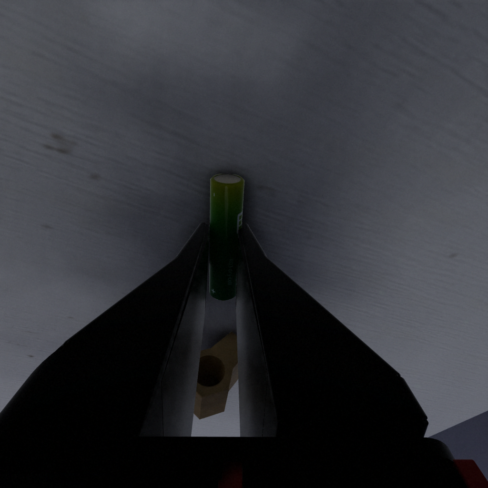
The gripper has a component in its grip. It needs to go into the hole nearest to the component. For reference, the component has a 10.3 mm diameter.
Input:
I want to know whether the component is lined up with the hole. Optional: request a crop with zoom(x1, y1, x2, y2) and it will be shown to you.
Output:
zoom(60, 180, 300, 420)
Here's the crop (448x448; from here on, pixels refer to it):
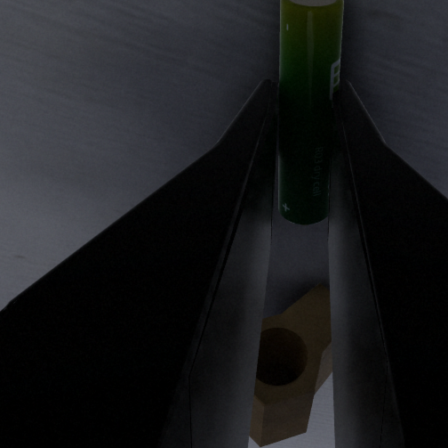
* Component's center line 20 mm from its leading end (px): (307, 126)
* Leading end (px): (304, 214)
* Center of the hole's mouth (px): (277, 355)

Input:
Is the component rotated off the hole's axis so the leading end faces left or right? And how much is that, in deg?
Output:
4° right

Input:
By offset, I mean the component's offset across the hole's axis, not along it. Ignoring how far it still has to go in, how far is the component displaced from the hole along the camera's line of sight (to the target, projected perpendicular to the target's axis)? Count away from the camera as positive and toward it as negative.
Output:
+6.7 mm

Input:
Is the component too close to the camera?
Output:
No.

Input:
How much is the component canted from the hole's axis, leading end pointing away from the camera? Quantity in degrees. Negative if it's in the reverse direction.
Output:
-13

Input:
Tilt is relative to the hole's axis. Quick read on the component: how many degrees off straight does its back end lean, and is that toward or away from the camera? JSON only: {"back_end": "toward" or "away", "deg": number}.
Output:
{"back_end": "away", "deg": 13}
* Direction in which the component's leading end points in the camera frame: [-0.06, 0.86, 0.51]
